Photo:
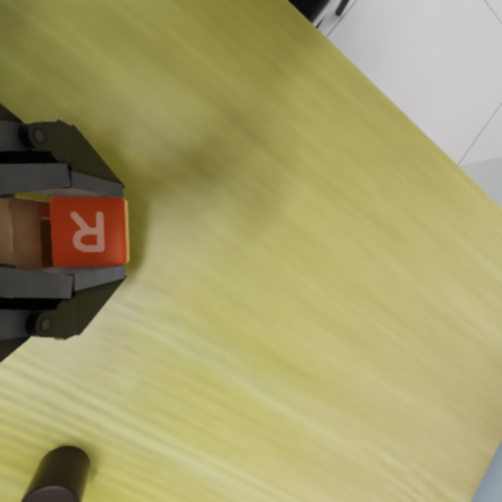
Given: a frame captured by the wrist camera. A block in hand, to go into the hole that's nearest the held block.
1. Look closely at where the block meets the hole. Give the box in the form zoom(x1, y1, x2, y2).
zoom(0, 130, 220, 350)
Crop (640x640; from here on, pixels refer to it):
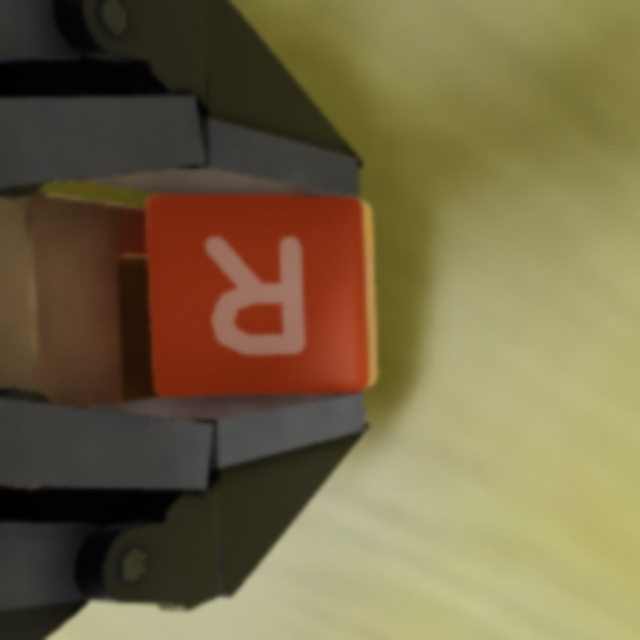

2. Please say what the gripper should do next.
Tilt the block's tail end 12° closer to the camera, pivoting on its leading end. Shift the block 9.5 mm down in the image and 1.9 mm farther from the camera. Then guide it straight in.

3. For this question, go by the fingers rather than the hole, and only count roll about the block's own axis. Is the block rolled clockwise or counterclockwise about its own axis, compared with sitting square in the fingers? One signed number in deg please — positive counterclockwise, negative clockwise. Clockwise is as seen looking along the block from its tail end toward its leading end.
0
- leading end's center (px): (161, 296)
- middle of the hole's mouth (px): (150, 357)
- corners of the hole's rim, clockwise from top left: (116, 252), (173, 256), (181, 451), (125, 467)
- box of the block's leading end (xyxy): [140, 193, 179, 399]
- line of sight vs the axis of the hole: 61°
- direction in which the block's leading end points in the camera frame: [-0.98, 0.03, -0.22]
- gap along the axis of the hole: 2.9 mm
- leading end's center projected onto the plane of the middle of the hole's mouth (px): (142, 296)
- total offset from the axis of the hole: 9.7 mm
